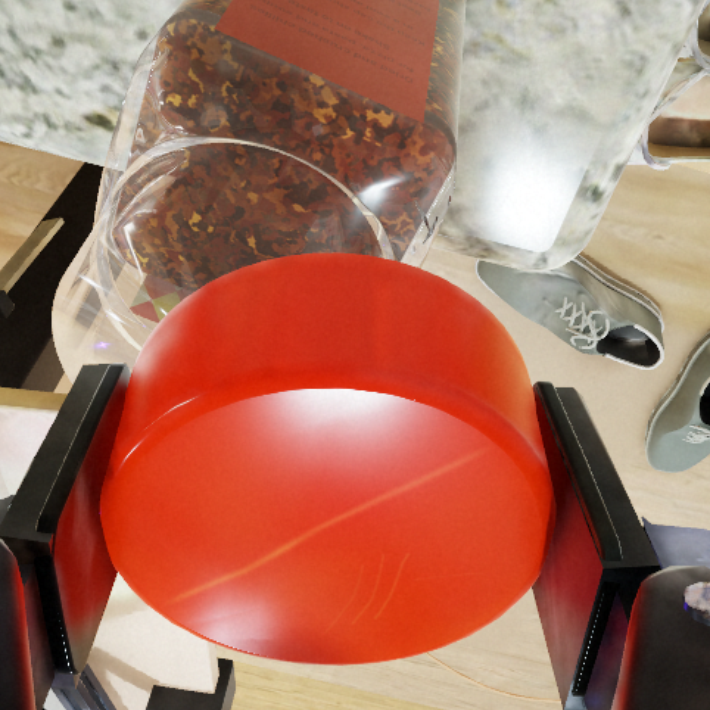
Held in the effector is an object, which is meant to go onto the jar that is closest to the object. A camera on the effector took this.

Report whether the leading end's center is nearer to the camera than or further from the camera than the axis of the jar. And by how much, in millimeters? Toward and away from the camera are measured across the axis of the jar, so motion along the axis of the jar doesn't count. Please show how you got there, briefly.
Leading end at (329, 422), jar at (212, 363)
Gap along the axis ≈ 11.1 mm
Pushed straight on, it lands at (339, 371)
Its miss has a component of 25.4 px nearer to the camera
Scale that way ≈ 4.9 px/mm
Offset = 25.4 / 4.9 = 5.2 mm
Answer: Nearer, 5.2 mm
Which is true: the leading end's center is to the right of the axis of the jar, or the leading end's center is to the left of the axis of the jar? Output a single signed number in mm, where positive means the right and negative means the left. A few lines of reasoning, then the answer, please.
Leading end at (329, 422), jar at (212, 363)
Gap along the axis ≈ 11.1 mm
Pushed straight on, it lands at (339, 371)
Its miss has a component of 124.5 px to the right
Scale that way ≈ 6.61 px/mm
Offset = 124.5 / 6.61 = 18.8 mm
Answer: 18.8
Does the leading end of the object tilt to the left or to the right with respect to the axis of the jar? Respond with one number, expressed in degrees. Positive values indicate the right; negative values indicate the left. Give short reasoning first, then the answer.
Leading end at (329, 422)
20 mm back along its center line: (328, 535)
If it were straight, that would be at (308, 536)
The difference has a component of 18.6 px to the right
At about 8.13 px/mm, that's 18.6 / 8.13 = 2.3 mm
Its tail end leans asin(2.3 / 20) = 7° that way, so its leading end points to the left
Answer: -7
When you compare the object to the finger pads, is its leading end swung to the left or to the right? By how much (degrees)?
Left, 1°
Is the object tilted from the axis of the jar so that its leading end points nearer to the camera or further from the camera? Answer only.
Further
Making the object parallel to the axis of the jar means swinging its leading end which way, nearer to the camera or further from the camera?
Nearer
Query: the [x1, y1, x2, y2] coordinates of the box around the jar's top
[51, 219, 374, 475]
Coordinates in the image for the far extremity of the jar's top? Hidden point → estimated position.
(190, 468)
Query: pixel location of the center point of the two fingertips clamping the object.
(330, 419)
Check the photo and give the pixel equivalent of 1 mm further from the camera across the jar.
4.8
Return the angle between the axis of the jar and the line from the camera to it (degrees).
43°
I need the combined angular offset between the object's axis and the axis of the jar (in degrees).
7°
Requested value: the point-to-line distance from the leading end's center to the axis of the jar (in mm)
19.5 mm
